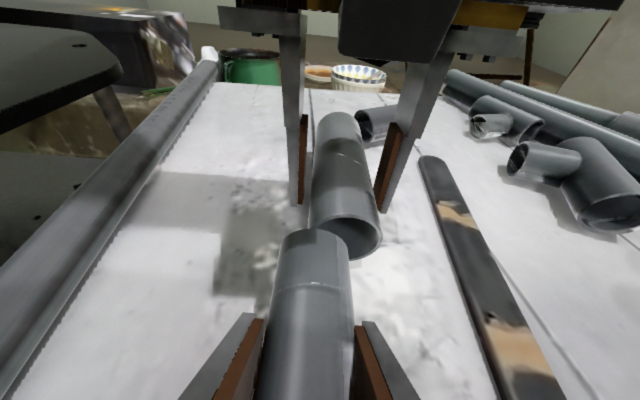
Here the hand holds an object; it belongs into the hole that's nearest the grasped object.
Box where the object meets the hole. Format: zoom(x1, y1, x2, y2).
zoom(70, 50, 420, 400)
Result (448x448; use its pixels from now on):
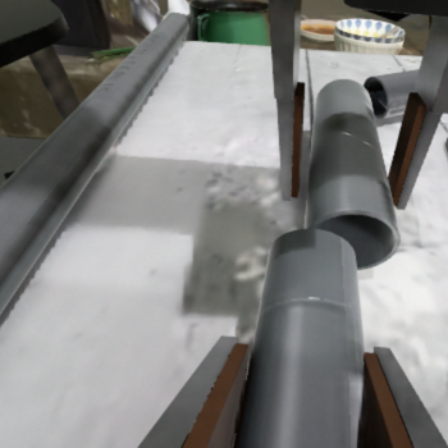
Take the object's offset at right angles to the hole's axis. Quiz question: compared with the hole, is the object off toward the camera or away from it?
Toward it
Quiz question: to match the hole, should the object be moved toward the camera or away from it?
Away from it
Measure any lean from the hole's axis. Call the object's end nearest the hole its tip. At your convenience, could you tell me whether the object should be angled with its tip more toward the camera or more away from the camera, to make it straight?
Toward
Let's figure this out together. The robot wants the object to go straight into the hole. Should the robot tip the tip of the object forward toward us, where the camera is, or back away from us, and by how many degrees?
Forward toward us, 4 degrees.
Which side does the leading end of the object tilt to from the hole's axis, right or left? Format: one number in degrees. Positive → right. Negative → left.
0
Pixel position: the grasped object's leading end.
(312, 258)
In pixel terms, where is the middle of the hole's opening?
(351, 242)
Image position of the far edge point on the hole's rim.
(349, 266)
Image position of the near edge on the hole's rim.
(353, 213)
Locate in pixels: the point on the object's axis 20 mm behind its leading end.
(307, 320)
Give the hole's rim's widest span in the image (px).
86
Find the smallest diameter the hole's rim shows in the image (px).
53
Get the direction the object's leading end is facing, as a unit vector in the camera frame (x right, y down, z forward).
[0.04, -0.64, 0.77]
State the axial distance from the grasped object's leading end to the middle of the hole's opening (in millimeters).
9.9
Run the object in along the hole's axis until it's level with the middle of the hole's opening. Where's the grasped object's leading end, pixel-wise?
(313, 233)
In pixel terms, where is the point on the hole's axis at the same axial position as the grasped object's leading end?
(352, 267)
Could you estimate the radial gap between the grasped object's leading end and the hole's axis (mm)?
13.5
